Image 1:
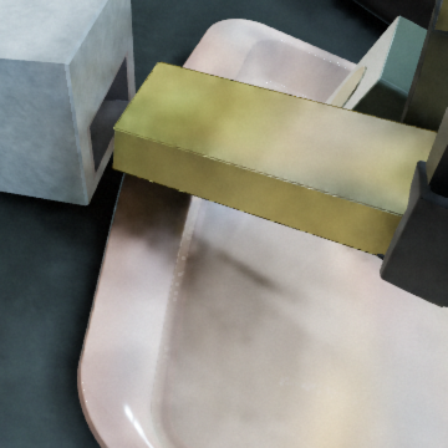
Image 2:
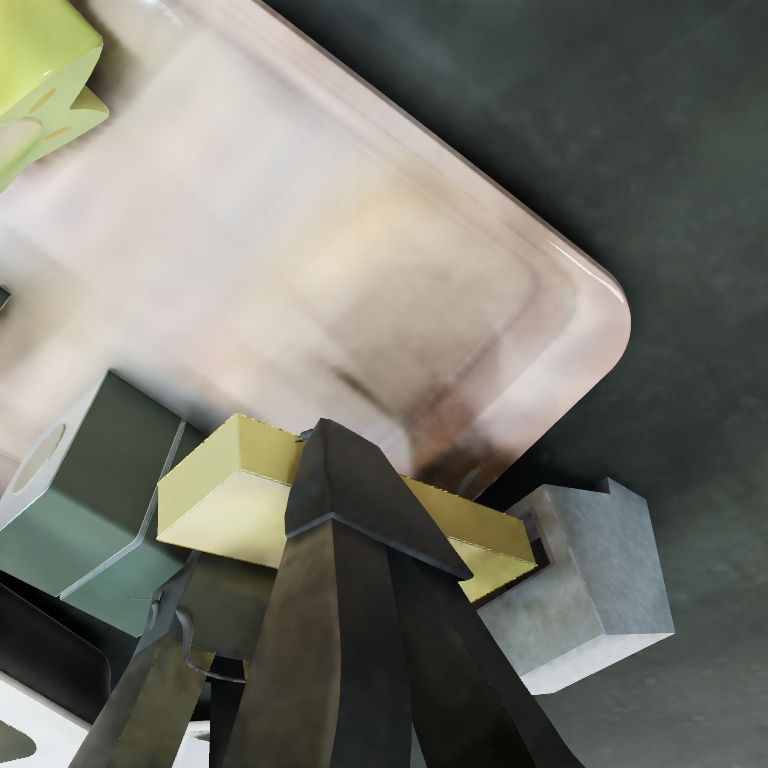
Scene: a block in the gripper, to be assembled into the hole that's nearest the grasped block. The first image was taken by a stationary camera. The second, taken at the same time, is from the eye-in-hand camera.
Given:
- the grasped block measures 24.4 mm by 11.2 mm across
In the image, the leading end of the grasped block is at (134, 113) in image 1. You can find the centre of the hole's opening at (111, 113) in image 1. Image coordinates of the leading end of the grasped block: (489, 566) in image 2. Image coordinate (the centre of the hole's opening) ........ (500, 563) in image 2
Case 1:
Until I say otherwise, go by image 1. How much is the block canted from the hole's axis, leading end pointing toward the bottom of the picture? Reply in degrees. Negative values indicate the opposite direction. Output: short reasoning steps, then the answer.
Leading end at (134, 113)
50 mm back along its center line: (387, 187)
If it were straight, that would be at (401, 142)
The difference has a component of 45.7 px toward the bottom of the picture
At about 5.56 px/mm, that's 45.7 / 5.56 = 8.2 mm
Its tail end leans asin(8.2 / 50) = 9° that way, so its leading end points toward the top of the picture
Answer: -9
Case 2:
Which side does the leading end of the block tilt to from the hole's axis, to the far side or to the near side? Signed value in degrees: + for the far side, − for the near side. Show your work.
If it were straight, the block would be seen about 76° from end-on
It's seen about 75° from end-on
Its tail end leans 76 - 75 = 1° to the near side, so its leading end points to the far side
Answer: 1
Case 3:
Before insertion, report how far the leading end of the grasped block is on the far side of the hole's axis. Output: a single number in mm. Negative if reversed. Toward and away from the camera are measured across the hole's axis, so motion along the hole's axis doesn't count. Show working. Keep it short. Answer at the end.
Image 1: leading end at (134, 113), hole at (111, 113)
Image 2: leading end at (489, 566), hole at (500, 563)
Let g be the gap along the axis, d the offset away from image 1's camera, and s the offset downward in image 1
s ≈ -0.5 mm
In image 1 it looks 5.0 mm out along the axis: 0.96 g + 0.28 d = 5.0
In image 2 it looks 2.4 mm out along the axis: 0.67 g + 0.73 d - 0.14 s = 2.4
Solving: g = 5.8 mm, d = -2.2 mm
Answer: -2.2
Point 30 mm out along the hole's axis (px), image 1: (253, 129)
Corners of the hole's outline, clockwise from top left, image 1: (126, 55), (128, 101), (95, 173), (89, 127)
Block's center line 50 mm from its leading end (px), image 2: (318, 514)
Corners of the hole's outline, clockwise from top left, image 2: (456, 562), (529, 512), (550, 563), (473, 612)
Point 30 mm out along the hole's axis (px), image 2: (402, 558)
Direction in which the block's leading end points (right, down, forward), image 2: [0.72, 0.33, 0.61]
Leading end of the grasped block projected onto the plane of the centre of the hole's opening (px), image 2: (507, 567)
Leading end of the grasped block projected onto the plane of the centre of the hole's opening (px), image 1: (108, 110)
